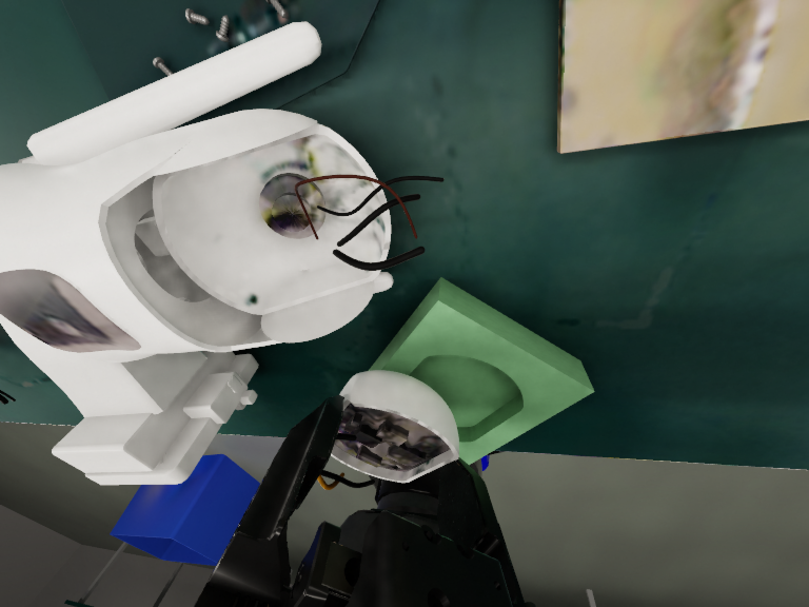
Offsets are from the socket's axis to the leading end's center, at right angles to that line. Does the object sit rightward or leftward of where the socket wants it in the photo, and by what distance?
Leftward, 35 mm

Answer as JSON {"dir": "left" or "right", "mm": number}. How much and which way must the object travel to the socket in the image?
{"dir": "right", "mm": 35}

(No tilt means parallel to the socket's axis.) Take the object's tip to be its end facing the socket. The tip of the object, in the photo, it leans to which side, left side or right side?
right

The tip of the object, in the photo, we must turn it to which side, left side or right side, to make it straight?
left

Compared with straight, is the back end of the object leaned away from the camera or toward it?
Away from the camera
